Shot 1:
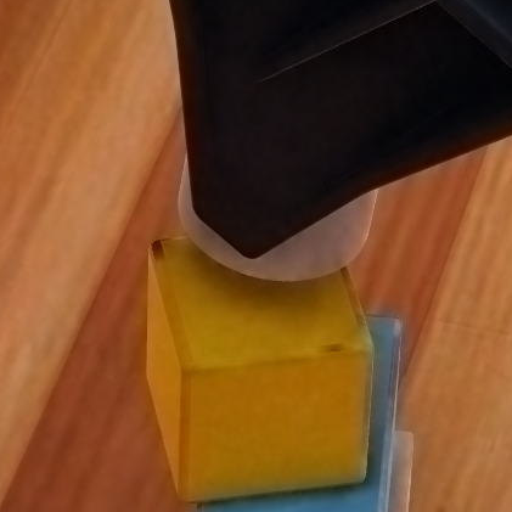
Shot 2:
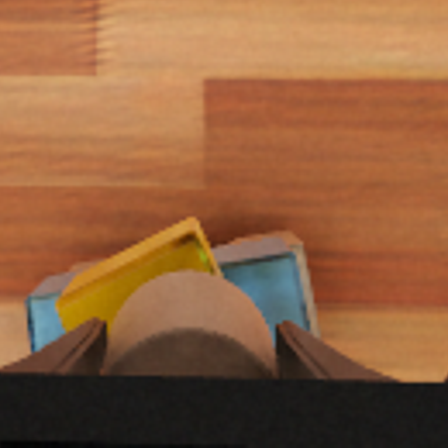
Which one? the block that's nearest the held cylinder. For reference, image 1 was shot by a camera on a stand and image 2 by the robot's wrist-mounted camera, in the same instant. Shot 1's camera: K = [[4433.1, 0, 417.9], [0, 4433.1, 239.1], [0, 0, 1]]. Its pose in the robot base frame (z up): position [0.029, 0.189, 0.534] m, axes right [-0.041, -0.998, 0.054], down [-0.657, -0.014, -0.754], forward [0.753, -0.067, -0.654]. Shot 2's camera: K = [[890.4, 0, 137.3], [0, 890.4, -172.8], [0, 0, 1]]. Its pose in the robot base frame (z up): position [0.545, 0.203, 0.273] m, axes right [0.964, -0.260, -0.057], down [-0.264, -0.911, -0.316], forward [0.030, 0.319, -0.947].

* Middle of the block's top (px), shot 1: (260, 290)
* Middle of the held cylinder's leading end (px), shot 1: (273, 217)
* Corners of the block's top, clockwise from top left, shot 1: (147, 236), (334, 216), (376, 345), (183, 367)
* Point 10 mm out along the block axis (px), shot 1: (262, 240)
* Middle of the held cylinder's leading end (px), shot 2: (190, 359)
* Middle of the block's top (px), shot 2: (158, 345)
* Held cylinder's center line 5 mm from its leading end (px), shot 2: (190, 371)
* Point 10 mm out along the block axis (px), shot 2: (155, 359)
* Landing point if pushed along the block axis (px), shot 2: (190, 346)
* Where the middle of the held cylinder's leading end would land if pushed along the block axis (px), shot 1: (270, 265)
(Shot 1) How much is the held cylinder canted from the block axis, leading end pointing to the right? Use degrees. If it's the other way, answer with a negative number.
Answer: -6.4
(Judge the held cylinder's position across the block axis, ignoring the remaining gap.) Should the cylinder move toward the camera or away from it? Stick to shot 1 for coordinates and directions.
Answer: toward
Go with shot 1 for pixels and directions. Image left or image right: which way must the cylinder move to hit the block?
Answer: Image left
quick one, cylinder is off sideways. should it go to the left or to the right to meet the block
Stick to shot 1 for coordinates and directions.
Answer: to the left
